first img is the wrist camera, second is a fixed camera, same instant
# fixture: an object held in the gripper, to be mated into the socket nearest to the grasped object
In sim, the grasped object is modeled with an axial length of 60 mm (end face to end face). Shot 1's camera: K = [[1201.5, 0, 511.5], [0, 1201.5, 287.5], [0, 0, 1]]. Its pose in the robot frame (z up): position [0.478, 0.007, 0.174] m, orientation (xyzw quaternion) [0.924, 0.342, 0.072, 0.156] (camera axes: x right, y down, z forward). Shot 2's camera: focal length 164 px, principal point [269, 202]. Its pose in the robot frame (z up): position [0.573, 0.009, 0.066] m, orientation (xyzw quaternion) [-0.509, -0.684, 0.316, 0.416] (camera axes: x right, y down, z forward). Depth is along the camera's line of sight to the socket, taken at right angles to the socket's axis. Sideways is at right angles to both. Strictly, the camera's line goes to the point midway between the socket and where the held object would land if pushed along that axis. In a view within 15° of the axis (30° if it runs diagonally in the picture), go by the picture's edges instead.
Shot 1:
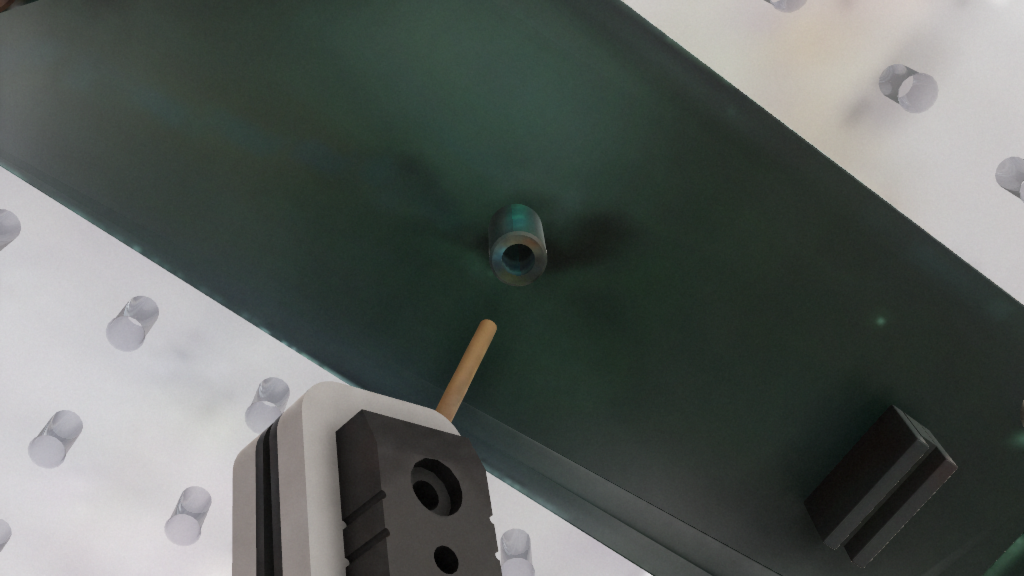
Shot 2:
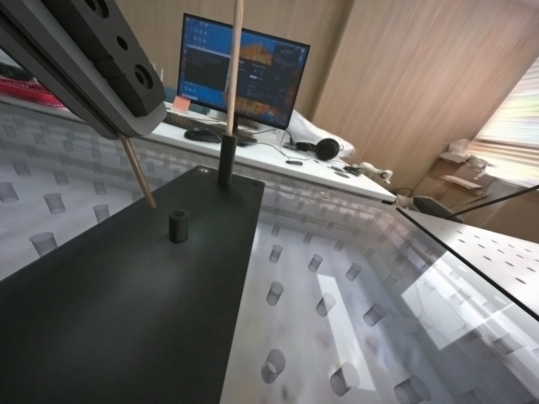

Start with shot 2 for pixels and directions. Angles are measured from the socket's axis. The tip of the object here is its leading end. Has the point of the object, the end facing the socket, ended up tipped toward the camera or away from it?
Toward the camera

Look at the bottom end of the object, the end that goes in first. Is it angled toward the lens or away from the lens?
toward

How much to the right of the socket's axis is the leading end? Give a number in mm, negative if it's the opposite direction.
-9.3

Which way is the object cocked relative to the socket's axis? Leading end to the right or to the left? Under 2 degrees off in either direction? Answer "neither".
right

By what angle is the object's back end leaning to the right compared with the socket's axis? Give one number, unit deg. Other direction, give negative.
-15.0

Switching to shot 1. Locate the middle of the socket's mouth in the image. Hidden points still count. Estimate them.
[518, 259]

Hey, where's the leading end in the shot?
[488, 325]

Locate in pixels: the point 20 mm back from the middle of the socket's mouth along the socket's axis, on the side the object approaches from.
[523, 312]

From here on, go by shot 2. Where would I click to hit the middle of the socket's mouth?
[178, 213]

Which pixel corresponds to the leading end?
[153, 207]

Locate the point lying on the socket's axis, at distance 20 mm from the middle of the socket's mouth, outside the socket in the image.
[178, 171]

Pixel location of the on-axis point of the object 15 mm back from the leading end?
[138, 172]

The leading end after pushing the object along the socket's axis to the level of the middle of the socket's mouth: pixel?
[153, 210]

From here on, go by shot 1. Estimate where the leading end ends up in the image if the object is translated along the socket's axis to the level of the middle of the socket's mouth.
[488, 321]
